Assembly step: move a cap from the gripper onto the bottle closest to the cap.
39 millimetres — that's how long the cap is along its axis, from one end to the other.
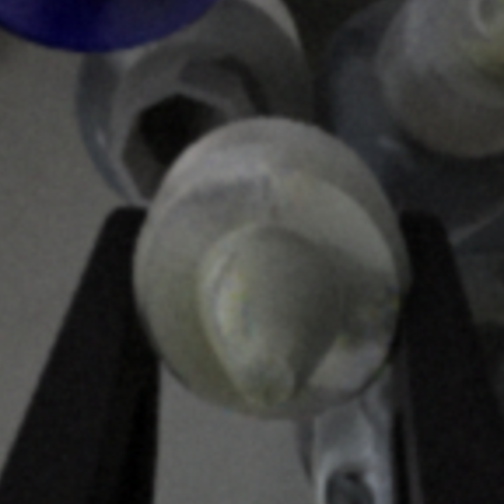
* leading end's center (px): (271, 235)
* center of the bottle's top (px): (181, 154)
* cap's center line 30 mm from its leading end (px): (261, 328)
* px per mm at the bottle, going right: 8.1
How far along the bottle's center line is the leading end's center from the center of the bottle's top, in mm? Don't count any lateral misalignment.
Hard to tell when looking along the axis: roughly 28 to 45 mm. A look from the side would settle it.
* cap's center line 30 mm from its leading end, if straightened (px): (266, 360)
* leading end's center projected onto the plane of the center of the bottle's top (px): (275, 144)
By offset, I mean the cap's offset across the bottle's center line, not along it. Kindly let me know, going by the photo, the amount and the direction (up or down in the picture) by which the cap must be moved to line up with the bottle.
Down, 1 mm
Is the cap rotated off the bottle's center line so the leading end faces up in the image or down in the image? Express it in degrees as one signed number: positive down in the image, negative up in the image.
4.5
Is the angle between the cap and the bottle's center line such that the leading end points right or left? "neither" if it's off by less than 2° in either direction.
neither
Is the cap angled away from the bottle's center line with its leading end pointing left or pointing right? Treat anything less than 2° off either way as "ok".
ok
